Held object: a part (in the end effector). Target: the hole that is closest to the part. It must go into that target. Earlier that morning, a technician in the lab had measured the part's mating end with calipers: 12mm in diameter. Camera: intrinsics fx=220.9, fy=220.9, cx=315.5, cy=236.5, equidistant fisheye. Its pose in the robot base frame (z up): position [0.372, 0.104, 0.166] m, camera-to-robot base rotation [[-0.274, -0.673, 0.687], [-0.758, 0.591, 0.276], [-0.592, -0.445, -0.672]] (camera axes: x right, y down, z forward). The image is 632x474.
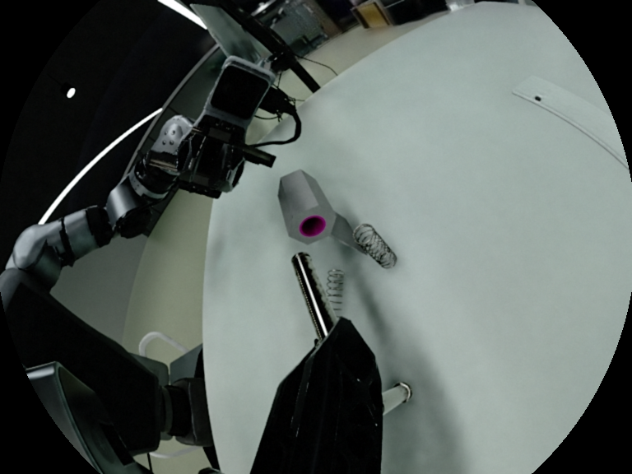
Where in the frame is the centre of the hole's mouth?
[312, 226]

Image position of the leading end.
[300, 258]

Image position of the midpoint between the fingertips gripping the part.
[333, 331]

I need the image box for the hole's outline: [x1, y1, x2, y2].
[301, 217, 323, 235]

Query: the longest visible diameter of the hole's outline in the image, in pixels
23 px

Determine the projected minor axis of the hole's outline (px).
17 px

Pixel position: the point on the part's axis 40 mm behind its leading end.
[322, 314]

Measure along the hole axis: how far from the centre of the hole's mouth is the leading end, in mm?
24.7 mm

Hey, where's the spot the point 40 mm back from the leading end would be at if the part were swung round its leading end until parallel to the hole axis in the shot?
[319, 317]

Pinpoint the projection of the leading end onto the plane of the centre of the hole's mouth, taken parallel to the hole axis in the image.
[292, 231]

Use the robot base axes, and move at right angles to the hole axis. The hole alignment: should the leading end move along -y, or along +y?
-y

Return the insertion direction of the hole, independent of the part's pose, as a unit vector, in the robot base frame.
[1.00, 0.00, 0.00]

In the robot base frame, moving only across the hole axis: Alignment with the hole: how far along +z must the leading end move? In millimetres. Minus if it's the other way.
-8.0

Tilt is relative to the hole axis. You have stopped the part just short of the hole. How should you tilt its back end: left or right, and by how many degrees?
Left, 3°

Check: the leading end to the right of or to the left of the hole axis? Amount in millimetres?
left, 14.3 mm

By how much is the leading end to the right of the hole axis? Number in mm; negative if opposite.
-14.3

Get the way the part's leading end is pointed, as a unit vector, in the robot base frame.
[1.00, 0.06, -0.01]

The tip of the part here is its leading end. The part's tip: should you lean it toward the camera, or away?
toward

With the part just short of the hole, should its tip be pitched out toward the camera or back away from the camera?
Out toward the camera

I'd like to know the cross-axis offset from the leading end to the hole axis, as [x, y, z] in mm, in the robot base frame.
[0.0, -12.0, -8.0]
